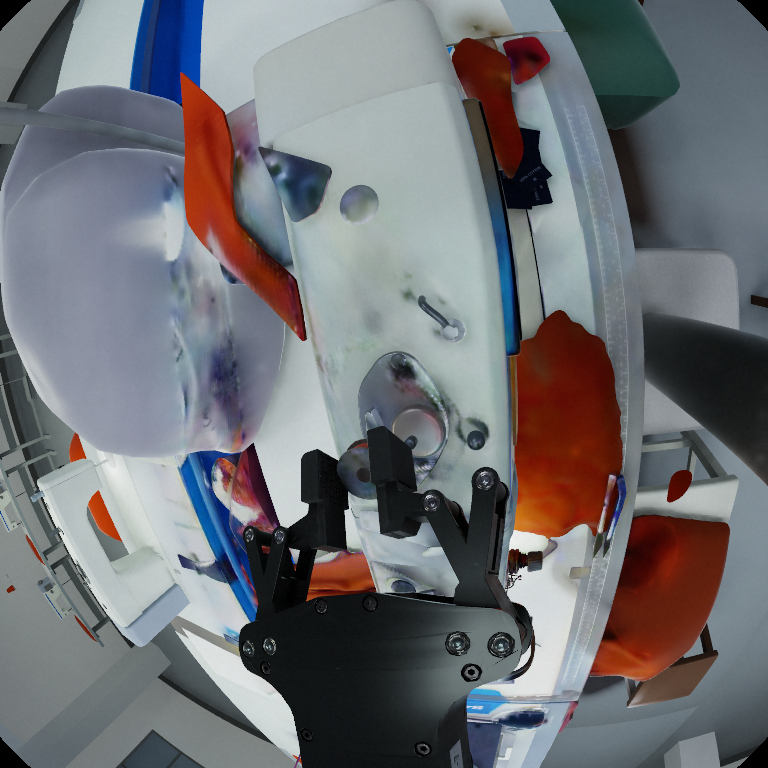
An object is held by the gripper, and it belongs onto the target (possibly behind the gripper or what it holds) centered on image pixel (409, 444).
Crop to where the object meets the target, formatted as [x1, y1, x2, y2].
[310, 380, 440, 510]
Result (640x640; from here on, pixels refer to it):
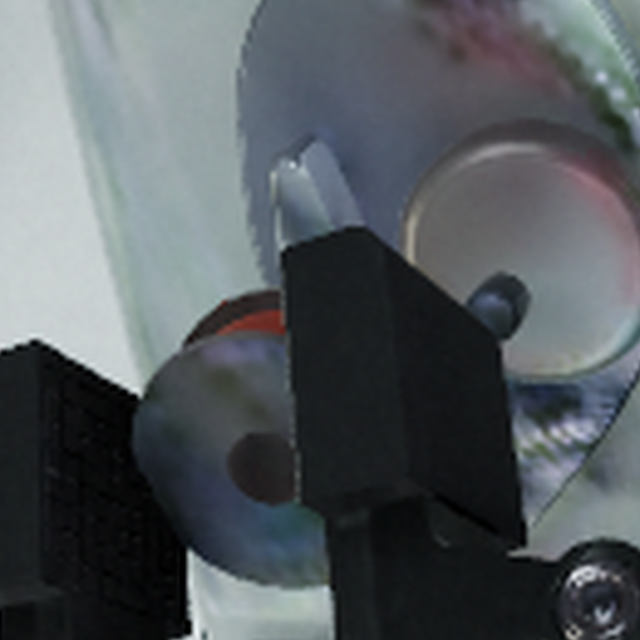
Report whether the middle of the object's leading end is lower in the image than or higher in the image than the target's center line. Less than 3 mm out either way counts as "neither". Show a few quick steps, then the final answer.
Leading end at (305, 412), target at (489, 318)
Gap along the axis ≈ 34.9 mm
Pushed straight on, it lands at (438, 243)
Its miss has a component of 68.5 px up in the image
Scale that way ≈ 9.74 px/mm
Offset = 68.5 / 9.74 = 7.0 mm
So: Higher
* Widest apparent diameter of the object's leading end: 278 px
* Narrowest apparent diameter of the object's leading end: 230 px
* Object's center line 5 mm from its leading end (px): (286, 444)
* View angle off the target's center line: 29 degrees
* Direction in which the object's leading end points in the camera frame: [0.25, -0.28, 0.93]
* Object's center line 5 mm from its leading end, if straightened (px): (281, 442)
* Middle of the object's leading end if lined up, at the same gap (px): (369, 502)
